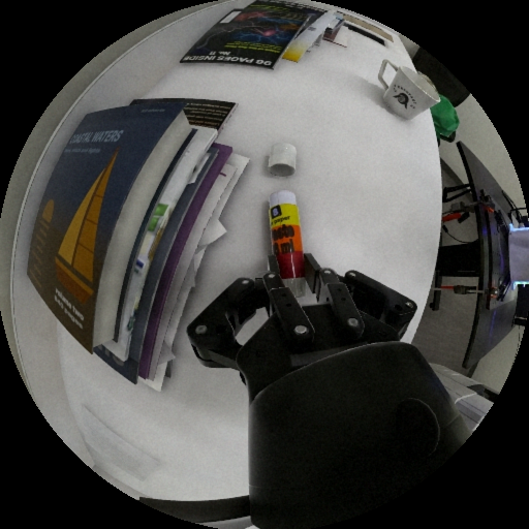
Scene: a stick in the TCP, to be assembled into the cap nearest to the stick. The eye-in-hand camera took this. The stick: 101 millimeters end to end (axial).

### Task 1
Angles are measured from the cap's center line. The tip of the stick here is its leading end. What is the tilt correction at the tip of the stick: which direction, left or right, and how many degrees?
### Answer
Right, 10°

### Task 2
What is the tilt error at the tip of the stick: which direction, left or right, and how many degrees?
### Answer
Left, 10°

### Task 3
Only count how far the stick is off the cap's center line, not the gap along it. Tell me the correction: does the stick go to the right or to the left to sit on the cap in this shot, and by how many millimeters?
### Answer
To the left, 2 millimeters

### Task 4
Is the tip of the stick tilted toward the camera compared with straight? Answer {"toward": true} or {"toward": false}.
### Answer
{"toward": false}

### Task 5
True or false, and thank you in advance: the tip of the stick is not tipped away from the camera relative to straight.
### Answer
False
